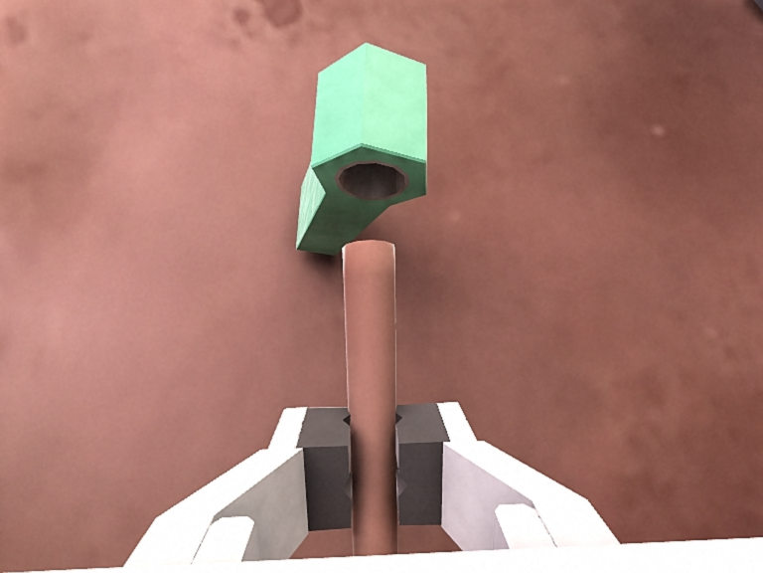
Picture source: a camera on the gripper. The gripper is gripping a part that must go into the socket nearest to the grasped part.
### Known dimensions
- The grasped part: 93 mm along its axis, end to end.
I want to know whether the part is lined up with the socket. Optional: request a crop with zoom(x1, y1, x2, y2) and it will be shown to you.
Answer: zoom(100, 60, 560, 520)
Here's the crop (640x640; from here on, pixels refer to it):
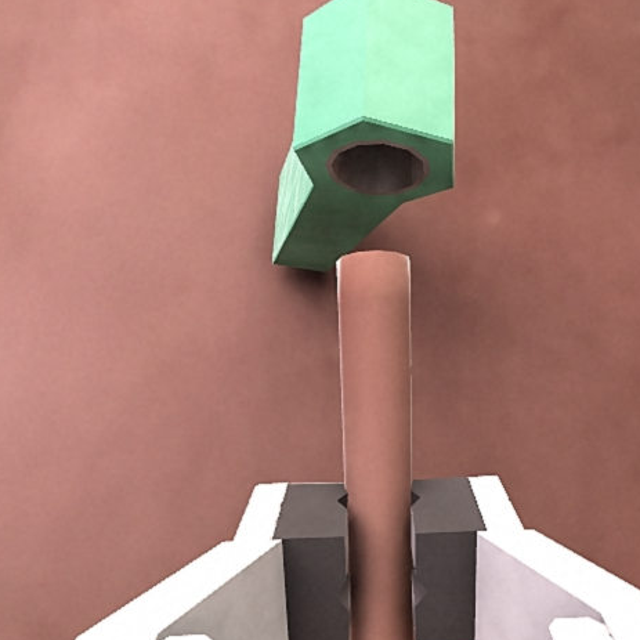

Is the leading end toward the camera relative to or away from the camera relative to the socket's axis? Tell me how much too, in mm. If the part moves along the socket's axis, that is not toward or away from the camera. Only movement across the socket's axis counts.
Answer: toward, 7.5 mm

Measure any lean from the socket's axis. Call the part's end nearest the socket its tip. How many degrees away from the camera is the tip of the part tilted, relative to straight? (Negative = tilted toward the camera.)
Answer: -4°
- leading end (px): (373,261)
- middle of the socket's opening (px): (378,170)
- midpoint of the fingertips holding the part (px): (379,514)
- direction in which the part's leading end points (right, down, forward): [-0.03, -0.98, 0.17]
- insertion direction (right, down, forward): [0.03, -0.97, 0.24]
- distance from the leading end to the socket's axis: 7.5 mm
